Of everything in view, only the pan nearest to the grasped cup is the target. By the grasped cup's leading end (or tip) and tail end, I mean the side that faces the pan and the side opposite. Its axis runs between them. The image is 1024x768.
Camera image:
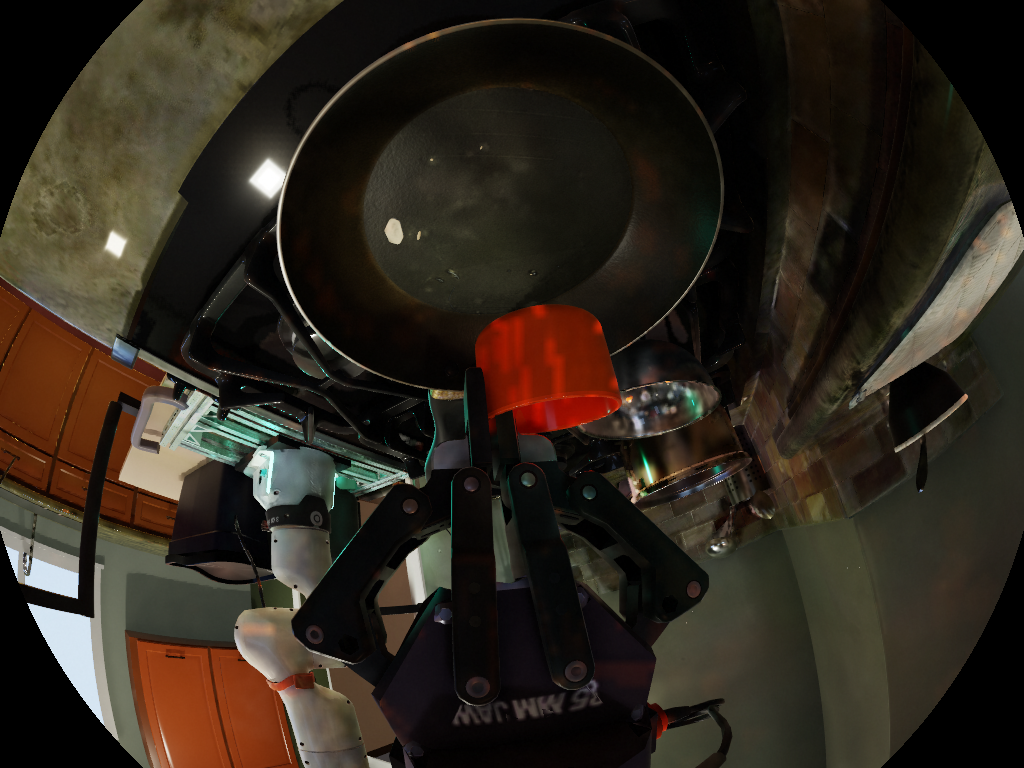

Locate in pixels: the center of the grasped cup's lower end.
(537, 333)

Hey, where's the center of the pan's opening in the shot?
(516, 266)

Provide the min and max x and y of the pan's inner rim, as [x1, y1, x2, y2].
[283, 25, 716, 390]

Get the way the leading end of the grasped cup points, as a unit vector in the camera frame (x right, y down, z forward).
[-0.14, -0.94, 0.32]

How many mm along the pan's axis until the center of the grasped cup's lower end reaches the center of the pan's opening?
29.9 mm

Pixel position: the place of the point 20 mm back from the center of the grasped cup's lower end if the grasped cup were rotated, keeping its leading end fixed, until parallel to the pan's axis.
(549, 373)

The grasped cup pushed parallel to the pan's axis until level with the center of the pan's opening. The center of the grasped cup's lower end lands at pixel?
(521, 284)

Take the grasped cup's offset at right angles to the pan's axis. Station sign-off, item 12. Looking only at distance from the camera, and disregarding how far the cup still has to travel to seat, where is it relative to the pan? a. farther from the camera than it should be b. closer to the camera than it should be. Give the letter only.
a

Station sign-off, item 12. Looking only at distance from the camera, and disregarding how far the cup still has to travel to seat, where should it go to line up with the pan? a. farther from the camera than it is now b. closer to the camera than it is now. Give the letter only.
b

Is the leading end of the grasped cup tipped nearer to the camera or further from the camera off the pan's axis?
nearer

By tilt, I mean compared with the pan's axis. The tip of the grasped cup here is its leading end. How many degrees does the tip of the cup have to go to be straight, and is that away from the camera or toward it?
12°, away from the camera

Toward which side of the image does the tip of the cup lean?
Right

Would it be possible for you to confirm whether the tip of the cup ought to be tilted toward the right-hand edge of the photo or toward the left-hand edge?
It ought to be tilted toward the left-hand edge.

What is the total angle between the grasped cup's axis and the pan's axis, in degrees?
13
